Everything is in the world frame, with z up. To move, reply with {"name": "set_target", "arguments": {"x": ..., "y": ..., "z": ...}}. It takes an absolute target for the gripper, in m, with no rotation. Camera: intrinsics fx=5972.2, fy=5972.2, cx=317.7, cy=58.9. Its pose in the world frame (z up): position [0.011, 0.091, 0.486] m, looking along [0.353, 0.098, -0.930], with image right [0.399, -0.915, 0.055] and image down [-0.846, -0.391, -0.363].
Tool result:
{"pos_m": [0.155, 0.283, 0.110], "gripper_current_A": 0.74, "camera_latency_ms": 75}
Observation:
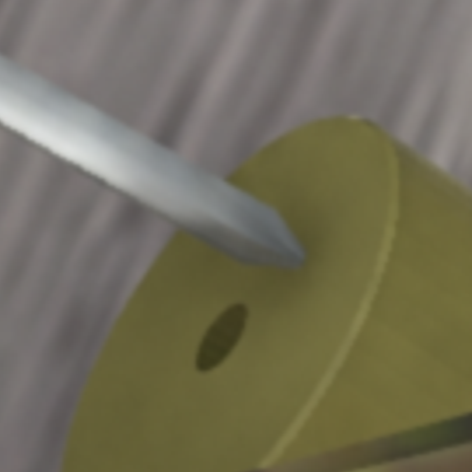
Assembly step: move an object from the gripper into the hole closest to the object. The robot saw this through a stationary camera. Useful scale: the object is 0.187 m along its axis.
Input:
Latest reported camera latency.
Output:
75 ms

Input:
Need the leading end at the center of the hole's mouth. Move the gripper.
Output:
{"name": "set_target", "arguments": {"x": 0.149, "y": 0.287, "z": 0.102}}
